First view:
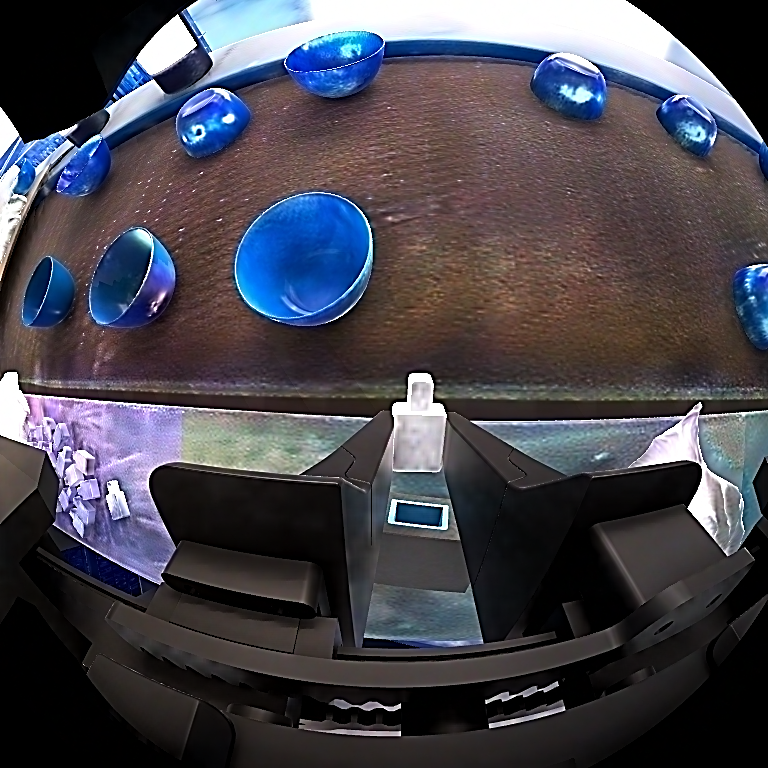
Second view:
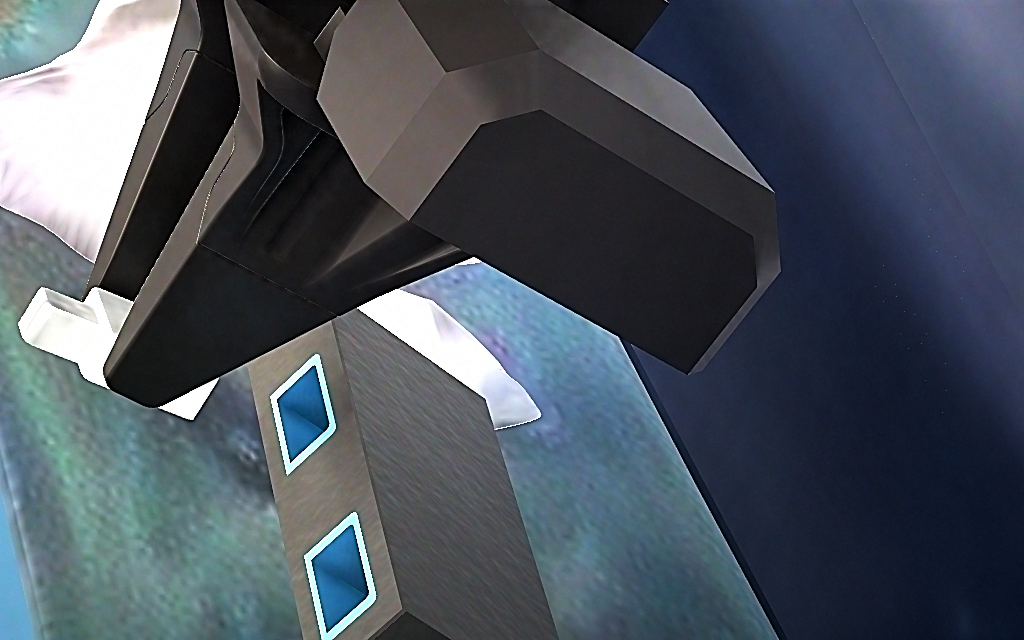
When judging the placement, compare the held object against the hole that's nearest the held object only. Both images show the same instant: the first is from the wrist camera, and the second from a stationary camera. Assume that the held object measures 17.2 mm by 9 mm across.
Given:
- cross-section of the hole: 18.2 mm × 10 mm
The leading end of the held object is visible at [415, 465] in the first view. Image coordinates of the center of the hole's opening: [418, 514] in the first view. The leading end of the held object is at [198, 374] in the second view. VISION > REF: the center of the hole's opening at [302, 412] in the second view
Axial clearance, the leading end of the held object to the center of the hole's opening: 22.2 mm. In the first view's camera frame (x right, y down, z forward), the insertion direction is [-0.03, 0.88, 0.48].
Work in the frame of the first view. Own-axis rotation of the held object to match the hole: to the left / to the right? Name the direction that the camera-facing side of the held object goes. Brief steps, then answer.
Across its leading end, its midline runs from [390, 465] to [439, 466]
Matched to the hole, that would run from [390, 463] to [440, 467]
So it's rolled about 7° to the right
Final answer: Left

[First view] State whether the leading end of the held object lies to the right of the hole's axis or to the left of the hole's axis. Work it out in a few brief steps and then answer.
Leading end at [415, 465], hole at [418, 514]
Gap along the axis ≈ 22.2 mm
Pushed straight in, it lands at [410, 507]
Its miss has a component of 10.0 px to the left
Scale that way ≈ 2.59 px/mm
Offset = 10.0 / 2.59 = 3.9 mm
Final answer: Left

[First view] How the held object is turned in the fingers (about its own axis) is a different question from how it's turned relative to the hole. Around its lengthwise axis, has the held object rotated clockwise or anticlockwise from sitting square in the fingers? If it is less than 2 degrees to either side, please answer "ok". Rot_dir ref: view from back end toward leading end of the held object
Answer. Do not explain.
ok

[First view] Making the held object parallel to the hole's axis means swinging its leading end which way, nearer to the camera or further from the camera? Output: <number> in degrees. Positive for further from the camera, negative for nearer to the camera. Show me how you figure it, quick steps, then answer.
Leading end at [415, 465]
30 mm back along its center line: [420, 382]
If it were straight, that would be at [424, 390]
The difference has a component of 8.9 px further from the camera
At about 1.57 px/mm, that's 8.9 / 1.57 = 5.7 mm
Its back end leans asin(5.7 / 30) = 11° that way, so its leading end points nearer to the camera
Final answer: 11

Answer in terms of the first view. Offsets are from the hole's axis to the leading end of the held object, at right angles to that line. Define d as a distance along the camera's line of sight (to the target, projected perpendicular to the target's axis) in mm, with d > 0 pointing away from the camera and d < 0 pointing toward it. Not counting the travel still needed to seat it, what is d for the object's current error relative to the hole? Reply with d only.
3.0

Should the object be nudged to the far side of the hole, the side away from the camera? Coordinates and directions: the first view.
No
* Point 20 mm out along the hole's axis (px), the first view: [424, 477]
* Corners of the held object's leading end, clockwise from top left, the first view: [390, 458], [438, 459], [441, 473], [390, 472]
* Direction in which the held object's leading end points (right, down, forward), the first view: [-0.02, 0.95, 0.30]
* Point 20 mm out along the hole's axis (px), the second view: [218, 355]
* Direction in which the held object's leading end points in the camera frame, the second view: [0.79, 0.35, 0.50]
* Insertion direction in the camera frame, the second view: [0.68, 0.50, 0.53]
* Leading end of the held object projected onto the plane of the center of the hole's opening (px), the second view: [293, 437]

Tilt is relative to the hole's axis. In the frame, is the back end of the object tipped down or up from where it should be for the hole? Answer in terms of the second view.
down

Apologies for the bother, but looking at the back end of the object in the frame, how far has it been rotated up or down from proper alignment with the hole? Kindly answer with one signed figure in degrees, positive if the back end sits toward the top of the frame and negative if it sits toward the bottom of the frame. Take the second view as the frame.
-11°

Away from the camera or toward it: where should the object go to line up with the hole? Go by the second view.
Away from it
